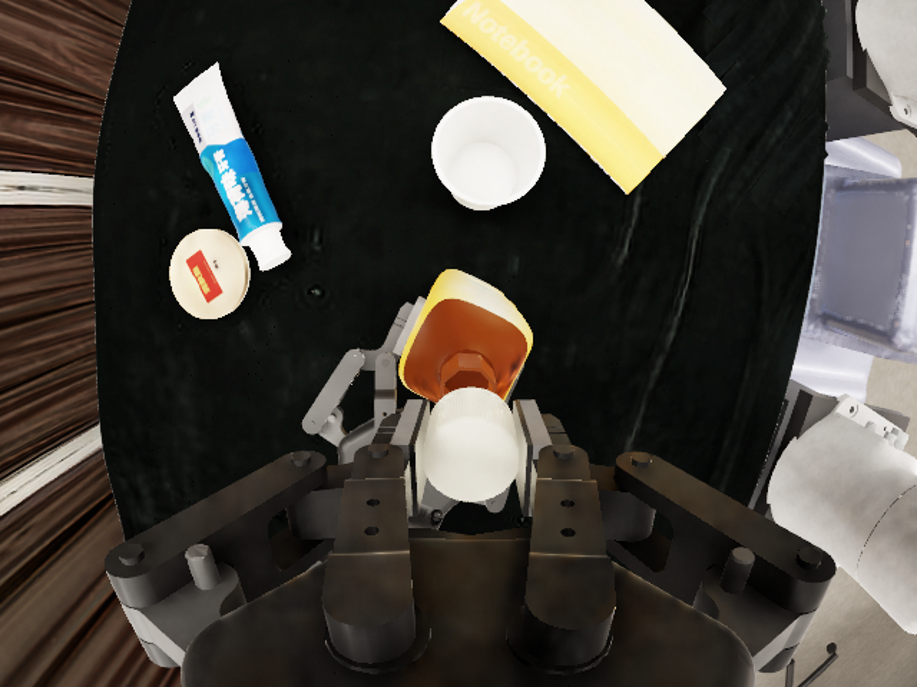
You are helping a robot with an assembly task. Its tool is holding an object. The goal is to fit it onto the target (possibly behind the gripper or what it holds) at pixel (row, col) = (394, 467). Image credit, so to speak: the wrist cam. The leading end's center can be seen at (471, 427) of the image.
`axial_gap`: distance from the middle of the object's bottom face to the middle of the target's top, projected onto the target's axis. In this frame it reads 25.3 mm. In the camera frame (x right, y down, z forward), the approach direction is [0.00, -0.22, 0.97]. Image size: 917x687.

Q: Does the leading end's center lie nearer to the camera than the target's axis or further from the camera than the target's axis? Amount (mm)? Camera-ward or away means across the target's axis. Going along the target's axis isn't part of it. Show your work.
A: Leading end at (471, 427), target at (467, 394)
Gap along the axis ≈ 25.3 mm
Pushed straight on, it lands at (469, 402)
Its miss has a component of 7.7 px further from the camera
Scale that way ≈ 2.42 px/mm
Offset = 7.7 / 2.42 = 3.2 mm
Final answer: 3.2 mm further

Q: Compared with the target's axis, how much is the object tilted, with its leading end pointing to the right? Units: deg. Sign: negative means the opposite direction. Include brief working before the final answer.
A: Leading end at (471, 427)
20 mm back along its center line: (471, 454)
If it were straight, that would be at (472, 453)
The difference has a component of 1.6 px to the left
At about 3.32 px/mm, that's 1.6 / 3.32 = 0.5 mm
Its tail end leans asin(0.5 / 20) = 1° that way, so its leading end points to the right
Final answer: 1
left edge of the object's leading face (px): (428, 429)
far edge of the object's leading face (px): (473, 464)
